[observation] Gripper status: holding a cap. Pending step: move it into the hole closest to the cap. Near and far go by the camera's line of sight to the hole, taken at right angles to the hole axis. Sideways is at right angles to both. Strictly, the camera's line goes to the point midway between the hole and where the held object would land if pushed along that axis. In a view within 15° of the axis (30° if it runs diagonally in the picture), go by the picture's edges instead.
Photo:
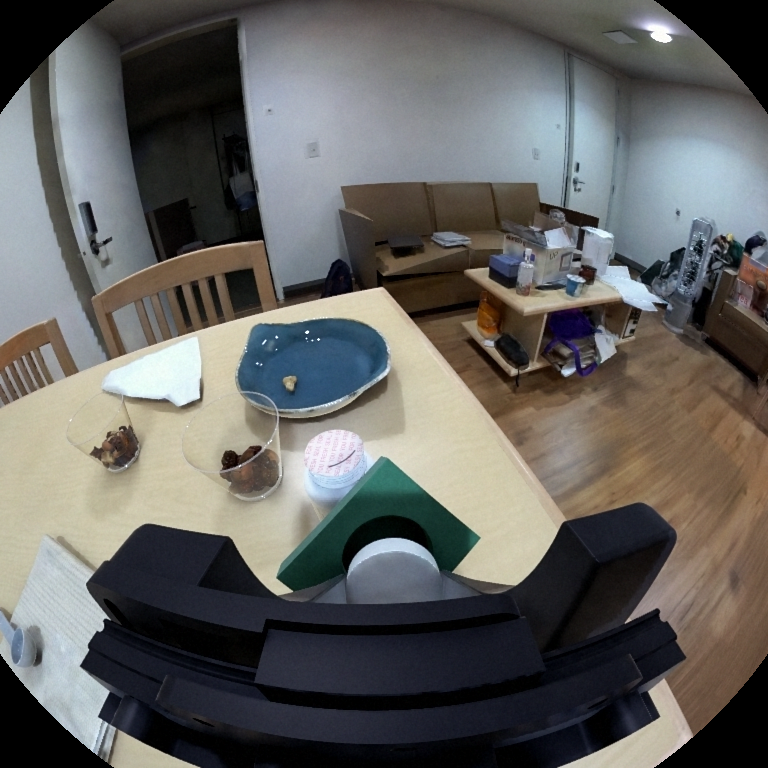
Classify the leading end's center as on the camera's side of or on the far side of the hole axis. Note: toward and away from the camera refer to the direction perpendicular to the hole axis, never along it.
far side
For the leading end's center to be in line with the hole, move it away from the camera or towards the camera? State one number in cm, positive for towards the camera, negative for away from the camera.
0.87
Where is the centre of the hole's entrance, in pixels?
[389, 558]
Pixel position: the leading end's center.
[393, 578]
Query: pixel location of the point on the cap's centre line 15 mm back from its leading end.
[394, 592]
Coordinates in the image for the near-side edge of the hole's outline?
[369, 520]
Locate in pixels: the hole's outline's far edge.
[407, 593]
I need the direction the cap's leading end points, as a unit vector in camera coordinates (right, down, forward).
[0.00, 0.14, 0.99]
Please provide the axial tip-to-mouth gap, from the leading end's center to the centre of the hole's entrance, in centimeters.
0.50 cm
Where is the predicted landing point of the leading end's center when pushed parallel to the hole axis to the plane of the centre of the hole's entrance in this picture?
[391, 574]
